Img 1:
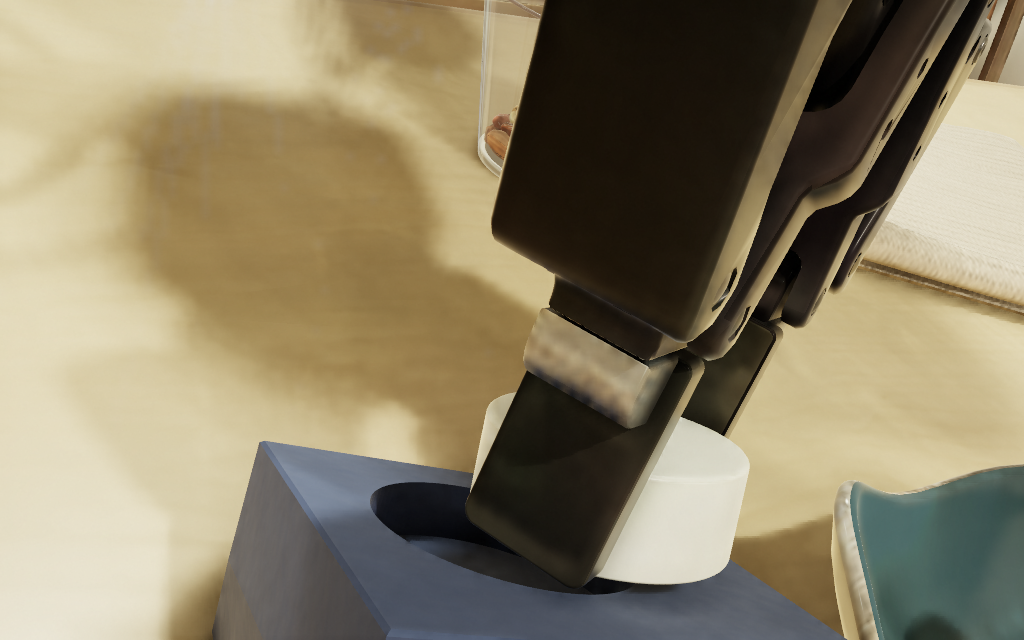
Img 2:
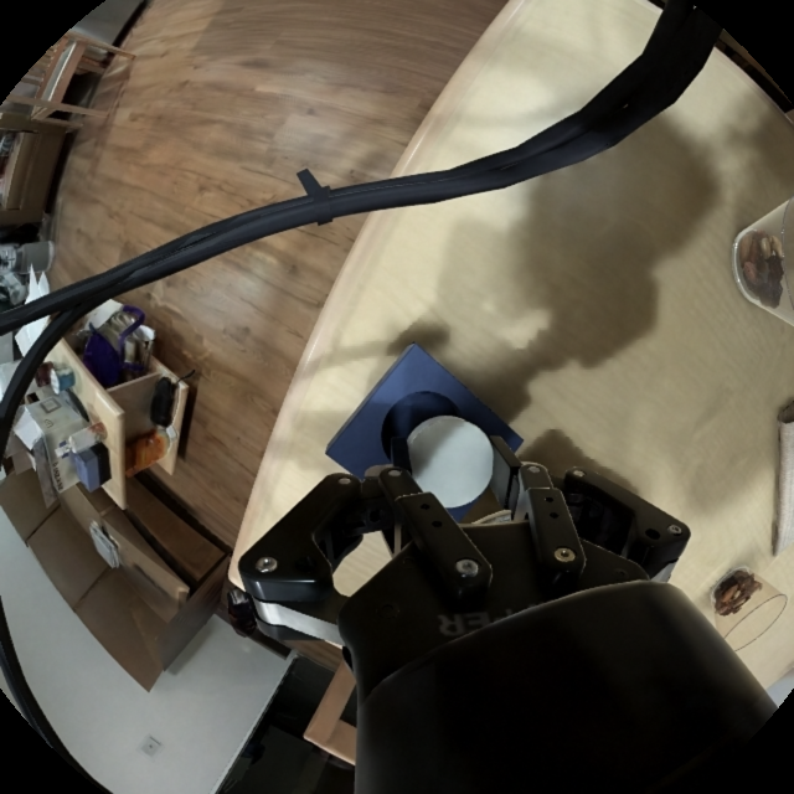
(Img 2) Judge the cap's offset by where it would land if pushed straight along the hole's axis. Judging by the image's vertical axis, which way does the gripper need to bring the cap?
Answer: Up

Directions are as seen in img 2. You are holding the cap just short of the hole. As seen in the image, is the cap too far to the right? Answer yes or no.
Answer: Yes

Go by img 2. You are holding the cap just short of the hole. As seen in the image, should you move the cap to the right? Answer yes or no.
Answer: No

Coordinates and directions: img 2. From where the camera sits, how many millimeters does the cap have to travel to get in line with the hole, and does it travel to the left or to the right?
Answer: 9.9 mm, to the left

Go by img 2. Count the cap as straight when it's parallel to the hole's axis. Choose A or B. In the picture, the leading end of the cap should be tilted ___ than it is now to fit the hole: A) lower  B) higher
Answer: B

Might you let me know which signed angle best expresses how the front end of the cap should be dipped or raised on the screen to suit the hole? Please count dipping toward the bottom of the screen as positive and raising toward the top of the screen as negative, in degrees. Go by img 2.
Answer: -3°

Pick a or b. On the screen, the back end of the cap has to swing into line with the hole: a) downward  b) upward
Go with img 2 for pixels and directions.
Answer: a

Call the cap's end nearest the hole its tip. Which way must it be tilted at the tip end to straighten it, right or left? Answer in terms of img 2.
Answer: left

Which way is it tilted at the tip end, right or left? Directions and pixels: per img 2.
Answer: right

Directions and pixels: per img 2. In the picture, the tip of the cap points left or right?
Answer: right
